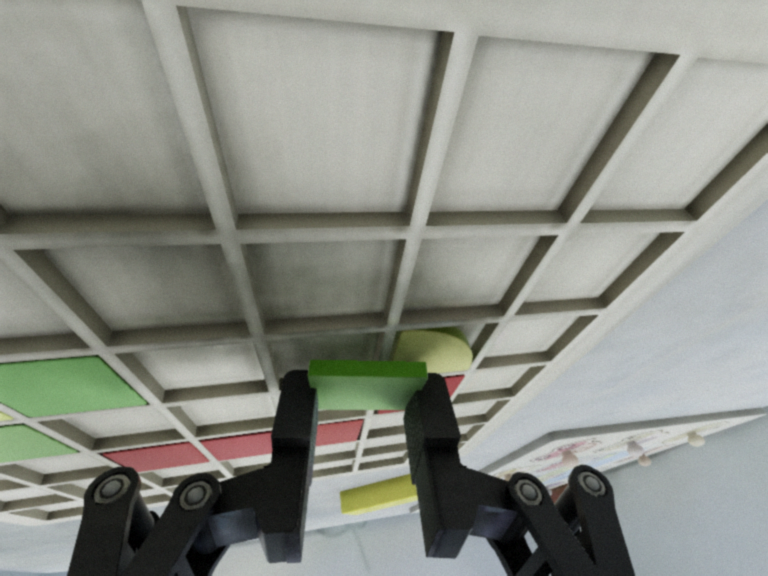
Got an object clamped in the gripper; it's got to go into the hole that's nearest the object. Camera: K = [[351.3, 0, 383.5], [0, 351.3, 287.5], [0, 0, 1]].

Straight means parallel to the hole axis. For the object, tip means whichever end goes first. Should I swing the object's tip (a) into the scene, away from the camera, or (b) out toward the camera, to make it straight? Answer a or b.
a

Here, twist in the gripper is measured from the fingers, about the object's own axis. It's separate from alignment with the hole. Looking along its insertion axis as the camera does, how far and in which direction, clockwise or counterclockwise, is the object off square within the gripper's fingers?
It's 2° counterclockwise off square in the fingers.

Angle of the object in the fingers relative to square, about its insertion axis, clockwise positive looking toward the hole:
-2°

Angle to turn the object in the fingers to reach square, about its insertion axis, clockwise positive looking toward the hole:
+2°

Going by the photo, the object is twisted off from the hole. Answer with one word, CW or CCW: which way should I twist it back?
CW

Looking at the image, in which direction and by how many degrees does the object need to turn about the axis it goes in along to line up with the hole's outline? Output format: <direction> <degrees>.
clockwise 2

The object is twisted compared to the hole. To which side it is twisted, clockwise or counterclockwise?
Counterclockwise

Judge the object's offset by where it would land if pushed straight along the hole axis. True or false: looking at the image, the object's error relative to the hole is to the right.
True

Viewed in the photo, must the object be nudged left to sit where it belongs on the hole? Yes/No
Yes

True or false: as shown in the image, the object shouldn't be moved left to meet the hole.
False

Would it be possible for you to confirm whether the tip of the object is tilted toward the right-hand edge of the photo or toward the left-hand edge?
It is tilted toward the right-hand edge.

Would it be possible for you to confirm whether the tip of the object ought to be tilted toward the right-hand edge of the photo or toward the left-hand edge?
It ought to be tilted toward the left-hand edge.

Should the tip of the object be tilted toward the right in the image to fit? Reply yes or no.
no
